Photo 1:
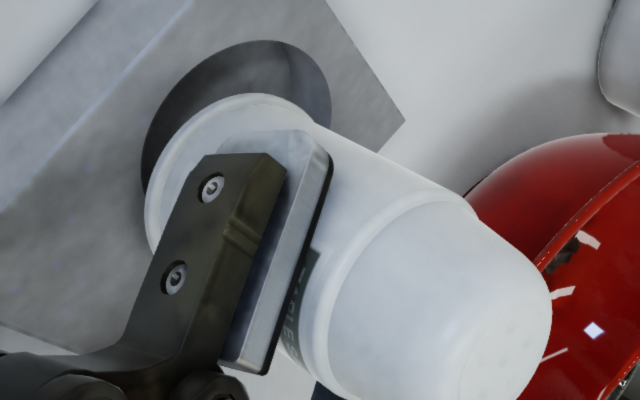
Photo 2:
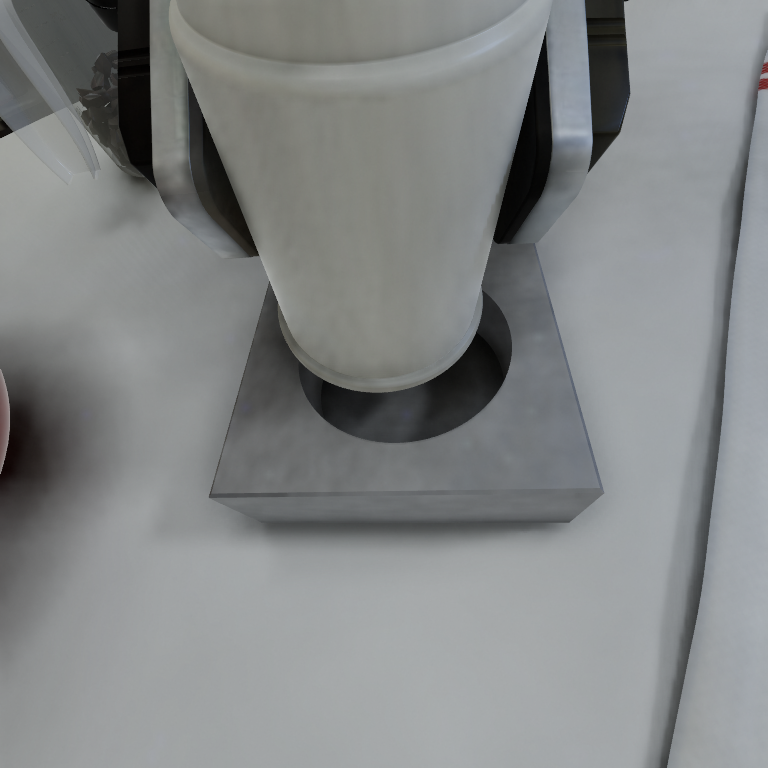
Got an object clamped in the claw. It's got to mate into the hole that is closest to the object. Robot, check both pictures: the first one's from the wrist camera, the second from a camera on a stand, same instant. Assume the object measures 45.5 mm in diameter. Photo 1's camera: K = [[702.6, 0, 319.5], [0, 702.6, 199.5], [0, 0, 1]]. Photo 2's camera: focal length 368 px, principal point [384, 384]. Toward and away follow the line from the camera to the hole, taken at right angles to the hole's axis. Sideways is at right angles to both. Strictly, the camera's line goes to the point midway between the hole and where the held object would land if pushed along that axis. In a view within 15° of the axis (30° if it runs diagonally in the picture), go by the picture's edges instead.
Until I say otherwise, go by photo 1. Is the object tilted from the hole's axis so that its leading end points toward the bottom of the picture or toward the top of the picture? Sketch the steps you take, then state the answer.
Leading end at [240, 195]
50 mm back along its center line: [400, 296]
If it were straight, that would be at [392, 339]
The difference has a component of 37.1 px toward the top of the picture
At about 5.9 px/mm, that's 37.1 / 5.9 = 6.3 mm
Its rear end leans asin(6.3 / 50) = 7° that way, so its leading end points toward the bottom of the picture
So: down

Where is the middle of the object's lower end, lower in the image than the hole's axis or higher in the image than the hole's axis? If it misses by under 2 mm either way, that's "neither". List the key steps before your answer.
Leading end at [240, 195], hole at [243, 146]
Gap along the axis ≈ 5.2 mm
Pushed straight in, it lands at [228, 183]
Its miss has a component of 38.1 px toward the bottom of the picture
Scale that way ≈ 4.55 px/mm
Offset = 38.1 / 4.55 = 8.4 mm
So: lower

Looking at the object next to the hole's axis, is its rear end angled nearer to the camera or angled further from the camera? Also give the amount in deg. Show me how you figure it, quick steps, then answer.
If it were straight, the object would be seen about 46° from end-on
It's seen about 39° from end-on
Its rear end leans 46 - 39 = 7° nearer to the camera, so its leading end points further from the camera
So: nearer, 7°
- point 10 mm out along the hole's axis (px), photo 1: [269, 167]
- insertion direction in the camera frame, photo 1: [-0.60, -0.50, 0.63]
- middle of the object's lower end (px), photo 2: [379, 301]
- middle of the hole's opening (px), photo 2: [400, 343]
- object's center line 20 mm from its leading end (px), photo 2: [373, 232]
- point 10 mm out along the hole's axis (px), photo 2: [393, 313]
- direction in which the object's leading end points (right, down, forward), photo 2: [0.05, 0.41, 0.91]
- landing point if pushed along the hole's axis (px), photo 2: [383, 317]
